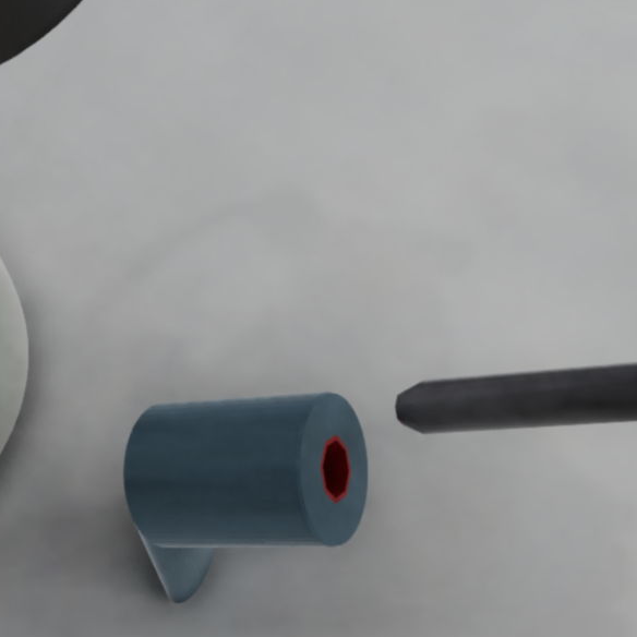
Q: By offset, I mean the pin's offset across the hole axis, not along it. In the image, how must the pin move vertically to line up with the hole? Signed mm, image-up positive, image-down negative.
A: -9.3 mm
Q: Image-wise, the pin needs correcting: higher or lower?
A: Lower
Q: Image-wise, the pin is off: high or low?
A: High
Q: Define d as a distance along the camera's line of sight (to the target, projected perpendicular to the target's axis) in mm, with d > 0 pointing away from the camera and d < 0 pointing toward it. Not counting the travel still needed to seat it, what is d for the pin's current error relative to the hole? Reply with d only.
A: 1.3
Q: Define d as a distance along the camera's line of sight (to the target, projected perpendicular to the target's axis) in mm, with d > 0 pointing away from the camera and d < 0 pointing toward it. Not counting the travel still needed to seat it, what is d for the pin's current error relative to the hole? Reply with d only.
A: 1.3
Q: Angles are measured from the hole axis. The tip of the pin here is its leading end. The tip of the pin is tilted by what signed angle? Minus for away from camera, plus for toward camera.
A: -3°
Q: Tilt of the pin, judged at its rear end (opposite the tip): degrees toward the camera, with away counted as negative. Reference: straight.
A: 3°
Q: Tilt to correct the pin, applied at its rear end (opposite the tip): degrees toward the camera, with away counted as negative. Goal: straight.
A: -3°
